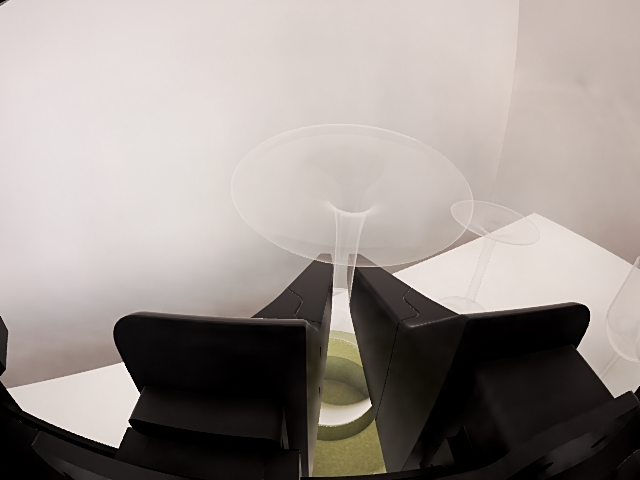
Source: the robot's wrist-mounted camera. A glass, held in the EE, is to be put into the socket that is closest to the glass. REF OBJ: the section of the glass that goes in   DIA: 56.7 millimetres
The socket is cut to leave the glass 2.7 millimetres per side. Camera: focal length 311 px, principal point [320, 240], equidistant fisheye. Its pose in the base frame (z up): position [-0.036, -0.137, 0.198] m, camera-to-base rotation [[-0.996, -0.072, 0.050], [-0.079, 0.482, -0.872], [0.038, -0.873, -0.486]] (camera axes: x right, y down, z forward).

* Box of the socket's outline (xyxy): [275, 355, 380, 440]
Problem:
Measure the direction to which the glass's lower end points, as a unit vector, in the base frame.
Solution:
[-0.01, -0.26, -0.96]
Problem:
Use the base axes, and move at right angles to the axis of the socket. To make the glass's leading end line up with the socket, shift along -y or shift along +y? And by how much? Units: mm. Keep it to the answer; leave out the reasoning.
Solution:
0.5 mm -y
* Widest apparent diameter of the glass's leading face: 96 px
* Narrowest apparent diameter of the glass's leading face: 87 px
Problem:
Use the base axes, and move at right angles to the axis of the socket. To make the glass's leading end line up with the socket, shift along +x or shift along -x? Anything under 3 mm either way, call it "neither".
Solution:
neither
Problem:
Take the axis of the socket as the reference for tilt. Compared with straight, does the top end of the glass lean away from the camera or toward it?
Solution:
toward
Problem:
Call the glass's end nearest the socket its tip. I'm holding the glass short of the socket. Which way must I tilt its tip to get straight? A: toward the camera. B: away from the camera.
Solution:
A
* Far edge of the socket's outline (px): [332, 355]
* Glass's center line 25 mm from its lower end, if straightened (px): [333, 352]
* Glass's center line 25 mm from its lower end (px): [332, 363]
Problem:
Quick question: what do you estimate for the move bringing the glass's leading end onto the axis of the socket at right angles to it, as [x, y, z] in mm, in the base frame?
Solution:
[0.1, -0.5, 0.0]
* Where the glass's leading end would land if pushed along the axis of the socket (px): [328, 395]
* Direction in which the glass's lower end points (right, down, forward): [-0.01, 0.72, 0.70]
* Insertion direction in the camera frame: [-0.04, 0.87, 0.49]
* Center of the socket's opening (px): [328, 394]
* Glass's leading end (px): [330, 380]
